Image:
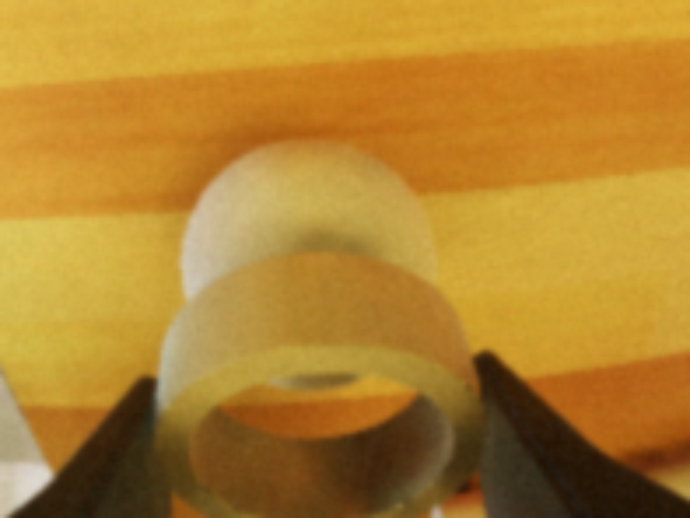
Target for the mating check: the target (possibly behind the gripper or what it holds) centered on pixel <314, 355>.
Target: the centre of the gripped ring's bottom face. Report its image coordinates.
[315, 367]

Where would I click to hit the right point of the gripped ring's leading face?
[465, 355]

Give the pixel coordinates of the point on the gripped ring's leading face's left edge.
[164, 372]

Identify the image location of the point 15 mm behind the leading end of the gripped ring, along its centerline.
[322, 456]

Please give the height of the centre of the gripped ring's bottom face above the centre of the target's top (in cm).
0.44 cm

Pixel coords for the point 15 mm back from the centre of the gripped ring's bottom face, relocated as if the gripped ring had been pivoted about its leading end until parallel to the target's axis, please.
[320, 455]

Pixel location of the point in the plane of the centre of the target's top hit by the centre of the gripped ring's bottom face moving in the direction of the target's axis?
[314, 345]

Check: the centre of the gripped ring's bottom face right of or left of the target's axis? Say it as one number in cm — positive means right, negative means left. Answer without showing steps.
0.01

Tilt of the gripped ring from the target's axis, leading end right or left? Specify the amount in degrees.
left, 1°

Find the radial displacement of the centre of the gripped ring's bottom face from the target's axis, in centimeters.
0.21 cm
